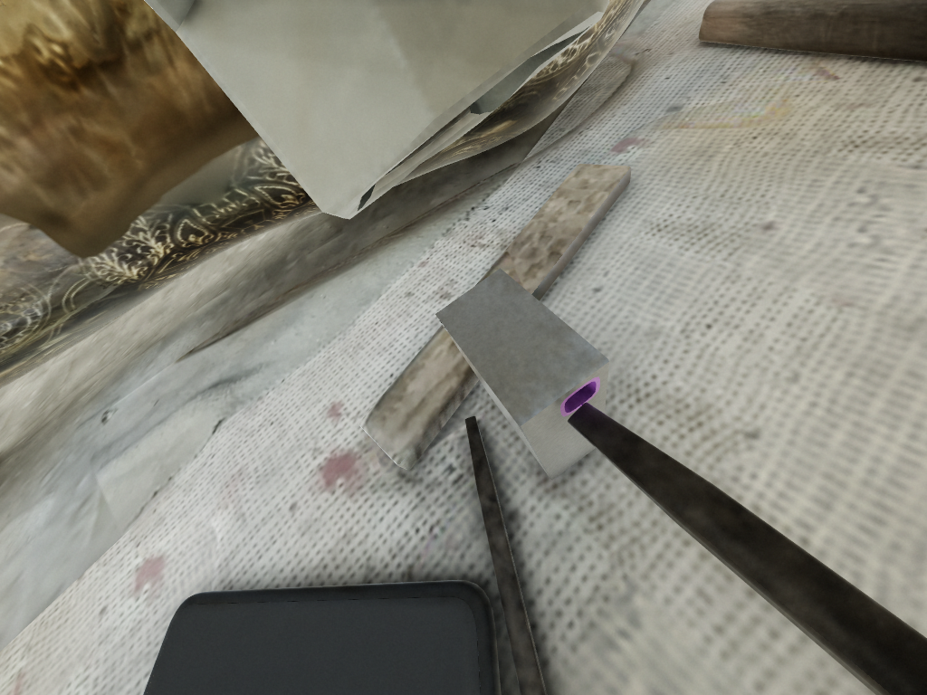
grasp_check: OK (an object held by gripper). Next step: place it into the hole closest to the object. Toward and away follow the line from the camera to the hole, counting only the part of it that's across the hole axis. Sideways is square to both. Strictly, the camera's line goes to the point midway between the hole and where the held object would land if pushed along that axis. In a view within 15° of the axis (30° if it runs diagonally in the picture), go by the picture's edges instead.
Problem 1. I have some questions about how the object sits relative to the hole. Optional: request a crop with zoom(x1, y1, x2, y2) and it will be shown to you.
zoom(480, 320, 710, 550)
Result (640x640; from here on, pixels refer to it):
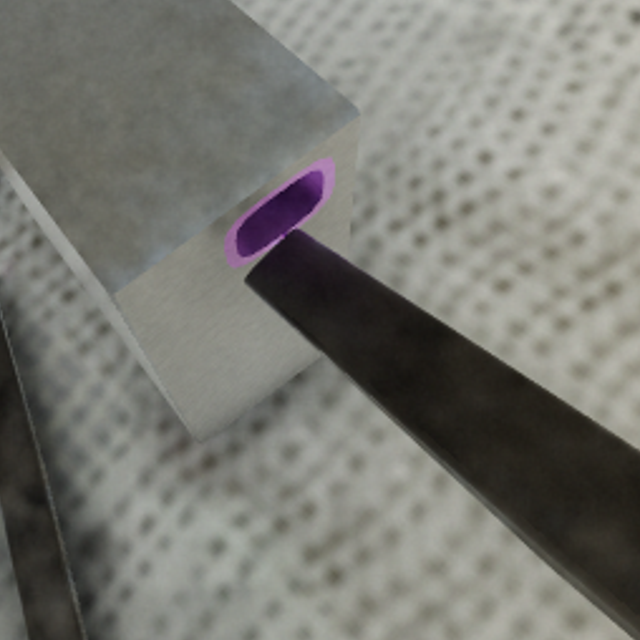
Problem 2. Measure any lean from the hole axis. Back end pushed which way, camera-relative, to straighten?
Away from the camera.
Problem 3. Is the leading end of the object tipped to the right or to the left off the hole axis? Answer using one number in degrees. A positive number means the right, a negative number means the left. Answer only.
-9
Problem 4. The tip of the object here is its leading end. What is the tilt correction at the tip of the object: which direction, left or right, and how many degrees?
Right, 9°
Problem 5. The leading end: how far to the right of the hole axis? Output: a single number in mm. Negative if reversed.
-3
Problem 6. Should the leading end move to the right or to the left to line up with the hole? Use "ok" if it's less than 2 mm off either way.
right
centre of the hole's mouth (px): x=280, y=215
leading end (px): x=271, y=255
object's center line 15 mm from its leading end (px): x=434, y=384
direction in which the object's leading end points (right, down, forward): [-0.56, -0.49, 0.67]
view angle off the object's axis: 71°
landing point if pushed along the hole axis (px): x=249, y=232
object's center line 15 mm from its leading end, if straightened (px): x=412, y=406
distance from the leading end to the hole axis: 3 mm
